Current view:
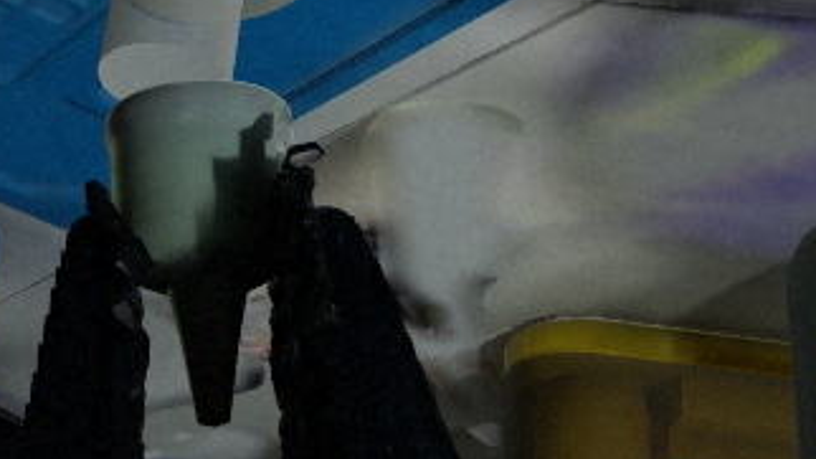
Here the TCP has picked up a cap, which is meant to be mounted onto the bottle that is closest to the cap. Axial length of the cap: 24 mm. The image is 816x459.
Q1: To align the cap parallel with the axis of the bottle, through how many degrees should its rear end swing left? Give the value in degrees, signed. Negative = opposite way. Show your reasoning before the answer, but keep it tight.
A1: Leading end at (198, 121)
20 mm back along its center line: (212, 369)
If it were straight, that would be at (165, 359)
The difference has a component of 49.3 px right
At about 13.83 px/mm, that's 49.3 / 13.83 = 3.6 mm
Its rear end leans asin(3.6 / 20) = 10° that way, so its leading end points left
Answer: 10
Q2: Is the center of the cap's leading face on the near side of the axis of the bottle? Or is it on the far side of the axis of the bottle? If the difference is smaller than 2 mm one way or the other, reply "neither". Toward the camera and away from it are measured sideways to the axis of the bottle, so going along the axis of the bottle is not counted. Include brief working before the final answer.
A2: Leading end at (198, 121), bottle at (164, 80)
Gap along the axis ≈ 3.9 mm
Pushed straight on, it lands at (204, 80)
Its miss has a component of 6.1 px to the near side
Scale that way ≈ 6.65 px/mm
Offset = 6.1 / 6.65 = 0.9 mm
Answer: neither
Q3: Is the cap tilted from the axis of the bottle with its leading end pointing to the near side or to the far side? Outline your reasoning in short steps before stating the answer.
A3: If it were straight, the cap would be seen about 59° from end-on
It's seen about 64° from end-on
Its rear end leans 64 - 59 = 5° to the far side, so its leading end points to the near side
Answer: Near side
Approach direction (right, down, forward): [0.12, -0.84, 0.53]
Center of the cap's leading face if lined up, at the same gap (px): (157, 121)
